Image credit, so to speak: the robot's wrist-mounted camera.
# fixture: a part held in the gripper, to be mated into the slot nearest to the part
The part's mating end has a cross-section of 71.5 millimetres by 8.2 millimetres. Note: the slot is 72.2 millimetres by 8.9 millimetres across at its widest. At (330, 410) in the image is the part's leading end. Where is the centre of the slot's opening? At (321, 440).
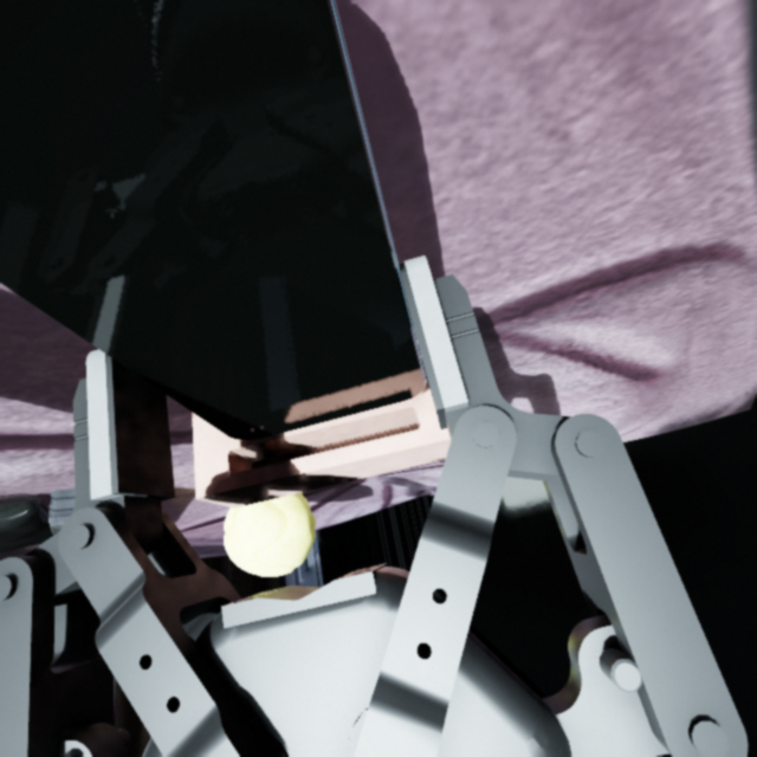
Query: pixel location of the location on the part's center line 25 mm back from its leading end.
(308, 382)

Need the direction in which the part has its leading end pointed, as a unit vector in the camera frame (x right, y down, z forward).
[0.19, 0.42, 0.89]

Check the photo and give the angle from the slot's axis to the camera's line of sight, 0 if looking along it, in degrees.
21

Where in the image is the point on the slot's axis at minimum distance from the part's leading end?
(317, 436)

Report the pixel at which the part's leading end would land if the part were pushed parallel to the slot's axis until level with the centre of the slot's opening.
(334, 415)

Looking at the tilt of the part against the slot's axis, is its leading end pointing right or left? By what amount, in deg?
1° right

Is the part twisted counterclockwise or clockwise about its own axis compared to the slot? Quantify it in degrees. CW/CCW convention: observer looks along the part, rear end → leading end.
1° counterclockwise

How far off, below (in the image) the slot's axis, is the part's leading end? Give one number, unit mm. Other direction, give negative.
-9.3

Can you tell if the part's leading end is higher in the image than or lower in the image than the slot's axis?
higher

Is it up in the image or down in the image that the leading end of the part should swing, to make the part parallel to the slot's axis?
up

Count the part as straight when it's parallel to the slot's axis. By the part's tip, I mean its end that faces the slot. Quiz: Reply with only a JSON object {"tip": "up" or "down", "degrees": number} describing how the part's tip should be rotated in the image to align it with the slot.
{"tip": "up", "degrees": 4}

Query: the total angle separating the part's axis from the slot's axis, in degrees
4
